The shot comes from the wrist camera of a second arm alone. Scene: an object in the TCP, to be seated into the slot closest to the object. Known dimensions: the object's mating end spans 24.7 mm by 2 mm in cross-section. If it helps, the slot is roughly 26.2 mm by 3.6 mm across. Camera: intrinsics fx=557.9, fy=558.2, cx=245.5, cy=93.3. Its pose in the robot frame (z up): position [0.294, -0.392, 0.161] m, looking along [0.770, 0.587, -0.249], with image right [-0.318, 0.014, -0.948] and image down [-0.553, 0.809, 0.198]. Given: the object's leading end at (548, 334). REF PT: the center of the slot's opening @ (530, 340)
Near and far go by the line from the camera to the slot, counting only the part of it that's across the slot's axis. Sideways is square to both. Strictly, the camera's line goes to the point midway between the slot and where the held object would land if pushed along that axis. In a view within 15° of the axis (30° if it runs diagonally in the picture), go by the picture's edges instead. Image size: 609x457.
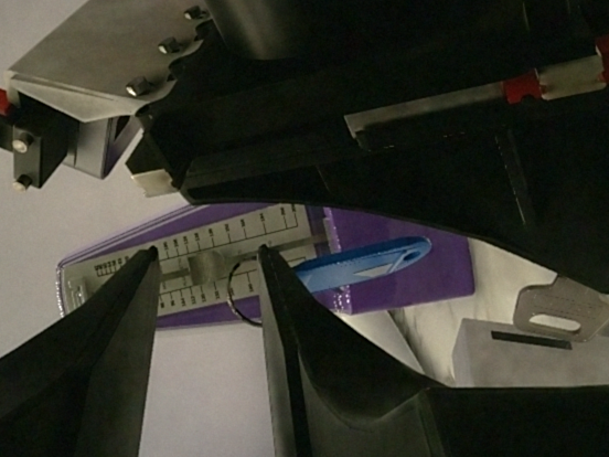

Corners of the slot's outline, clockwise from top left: (490, 330), (570, 341), (573, 350), (491, 339)
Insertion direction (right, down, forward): [0.03, 0.84, 0.55]
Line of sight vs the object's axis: 42 degrees
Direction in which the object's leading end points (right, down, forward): [-0.04, 0.82, 0.57]
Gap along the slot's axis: 22.6 mm
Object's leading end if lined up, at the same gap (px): (548, 298)
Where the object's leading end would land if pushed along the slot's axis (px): (529, 375)
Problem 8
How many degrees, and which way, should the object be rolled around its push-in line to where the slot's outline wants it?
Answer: 3° counterclockwise.
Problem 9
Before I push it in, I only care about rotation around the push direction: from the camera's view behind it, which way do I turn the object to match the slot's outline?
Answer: Counterclockwise
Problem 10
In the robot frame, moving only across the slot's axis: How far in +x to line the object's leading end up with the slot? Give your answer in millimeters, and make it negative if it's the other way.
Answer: 10.1
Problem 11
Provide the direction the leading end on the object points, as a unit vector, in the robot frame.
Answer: [-0.01, 1.00, 0.06]
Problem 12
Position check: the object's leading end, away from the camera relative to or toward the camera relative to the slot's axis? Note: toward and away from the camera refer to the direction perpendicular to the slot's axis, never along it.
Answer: Toward
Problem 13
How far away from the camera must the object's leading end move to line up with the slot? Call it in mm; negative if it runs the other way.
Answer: 13.3
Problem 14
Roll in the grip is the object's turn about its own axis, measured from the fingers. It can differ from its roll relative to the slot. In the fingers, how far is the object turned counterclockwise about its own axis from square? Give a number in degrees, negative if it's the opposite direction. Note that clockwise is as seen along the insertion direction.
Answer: 1
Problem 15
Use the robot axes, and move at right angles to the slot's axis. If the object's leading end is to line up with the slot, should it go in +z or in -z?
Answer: -z
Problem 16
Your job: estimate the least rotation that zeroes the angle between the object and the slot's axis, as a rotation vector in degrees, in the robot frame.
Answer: [-3, 0, 3]
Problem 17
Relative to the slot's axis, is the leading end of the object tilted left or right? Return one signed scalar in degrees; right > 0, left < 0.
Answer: -4
